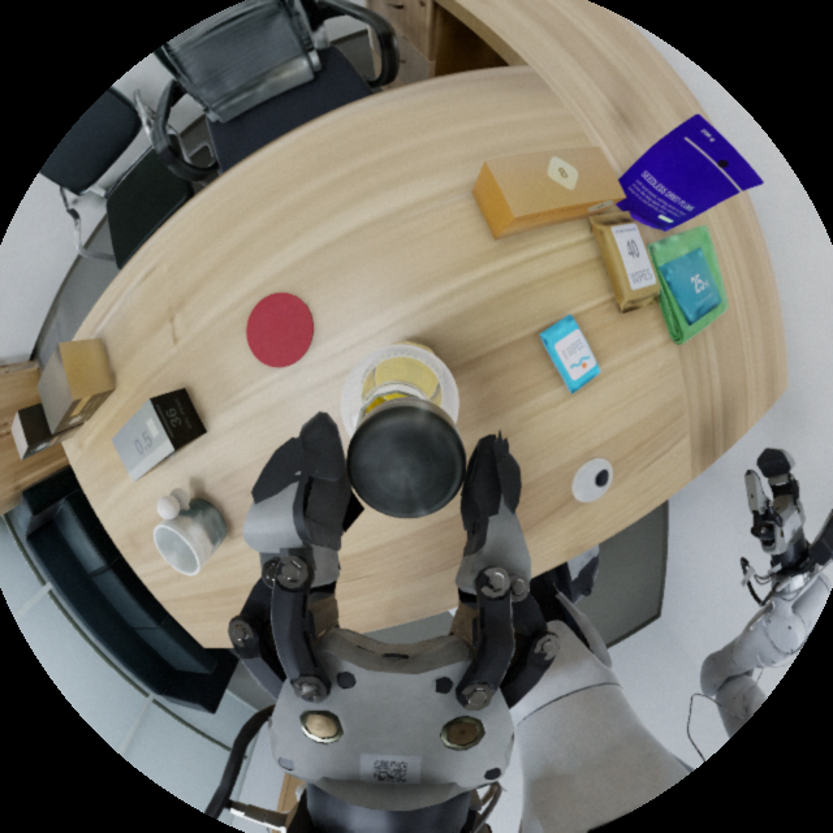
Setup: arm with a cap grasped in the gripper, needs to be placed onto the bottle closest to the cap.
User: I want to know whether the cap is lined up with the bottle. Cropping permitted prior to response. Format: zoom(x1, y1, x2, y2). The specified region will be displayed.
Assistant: zoom(310, 380, 470, 540)
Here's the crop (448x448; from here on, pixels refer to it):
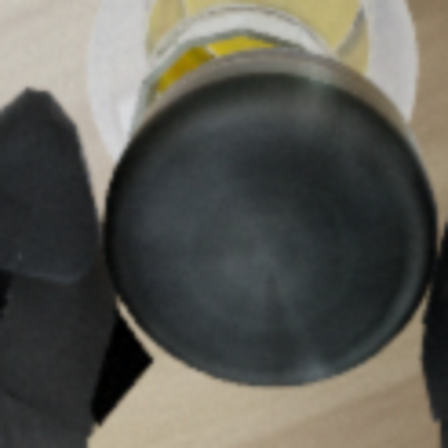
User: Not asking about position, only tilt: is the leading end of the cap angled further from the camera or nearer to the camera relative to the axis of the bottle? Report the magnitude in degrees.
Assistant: Nearer, 1°
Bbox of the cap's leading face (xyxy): [126, 45, 425, 326]
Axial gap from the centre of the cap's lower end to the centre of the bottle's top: 18 mm
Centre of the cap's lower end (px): [274, 194]
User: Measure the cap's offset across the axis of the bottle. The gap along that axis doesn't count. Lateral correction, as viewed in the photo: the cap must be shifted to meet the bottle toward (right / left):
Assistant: Left
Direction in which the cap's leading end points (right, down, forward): [0.01, -0.26, 0.97]
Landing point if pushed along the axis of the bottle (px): [276, 153]
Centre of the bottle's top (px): [240, 139]
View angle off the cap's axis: 21°
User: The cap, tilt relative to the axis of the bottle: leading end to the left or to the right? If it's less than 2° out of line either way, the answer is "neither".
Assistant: neither
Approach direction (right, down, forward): [0.00, -0.25, 0.97]
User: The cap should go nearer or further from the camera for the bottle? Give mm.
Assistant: Nearer, 1 mm.
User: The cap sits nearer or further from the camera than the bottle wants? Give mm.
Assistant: Further, 1 mm.
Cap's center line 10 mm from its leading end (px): [271, 222]
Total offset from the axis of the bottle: 6 mm
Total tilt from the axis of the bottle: 1°
